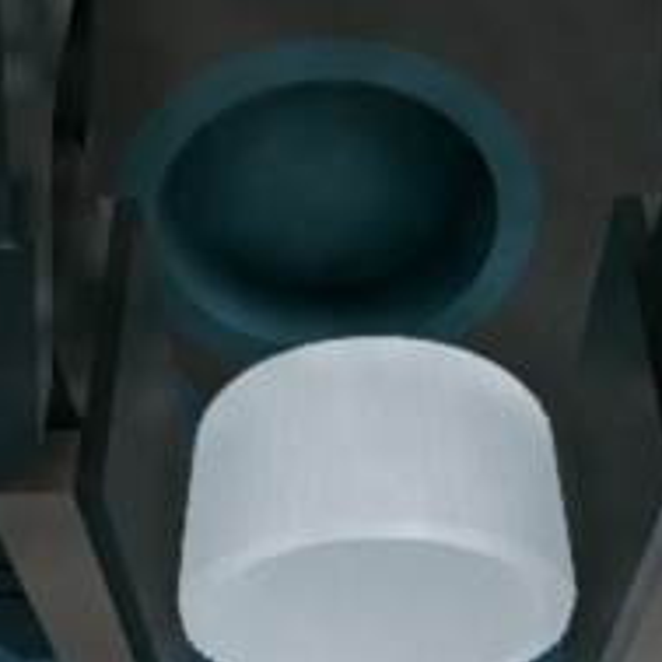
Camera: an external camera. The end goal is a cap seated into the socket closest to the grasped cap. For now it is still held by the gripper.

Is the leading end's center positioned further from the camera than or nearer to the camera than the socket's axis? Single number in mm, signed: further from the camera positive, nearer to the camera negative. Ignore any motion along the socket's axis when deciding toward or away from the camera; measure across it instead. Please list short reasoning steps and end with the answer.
Leading end at (373, 435), socket at (328, 226)
Gap along the axis ≈ 23.7 mm
Pushed straight in, it lands at (360, 260)
Its miss has a component of 36.0 px further from the camera
Scale that way ≈ 7.74 px/mm
Offset = 36.0 / 7.74 = 4.7 mm
So: 4.7
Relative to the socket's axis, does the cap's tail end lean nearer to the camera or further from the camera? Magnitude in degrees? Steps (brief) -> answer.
If it were straight, the cap would be seen about 48° from end-on
It's seen about 56° from end-on
Its tail end leans 56 - 48 = 8° further from the camera, so its leading end points nearer to the camera
So: further, 8 degrees
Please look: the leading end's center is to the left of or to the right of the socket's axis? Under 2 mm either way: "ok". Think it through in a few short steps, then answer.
Leading end at (373, 435), socket at (328, 226)
Gap along the axis ≈ 23.7 mm
Pushed straight in, it lands at (360, 260)
Its miss has a component of 29.5 px to the right
Scale that way ≈ 10.02 px/mm
Offset = 29.5 / 10.02 = 2.9 mm
So: right
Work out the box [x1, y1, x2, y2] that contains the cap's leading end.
[199, 327, 547, 522]
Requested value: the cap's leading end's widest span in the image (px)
347 px
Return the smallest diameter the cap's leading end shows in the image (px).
195 px
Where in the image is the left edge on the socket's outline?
(157, 236)
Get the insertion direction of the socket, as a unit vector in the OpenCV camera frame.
[-0.07, -0.69, 0.72]
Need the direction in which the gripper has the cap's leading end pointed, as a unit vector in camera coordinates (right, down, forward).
[-0.02, -0.78, 0.62]
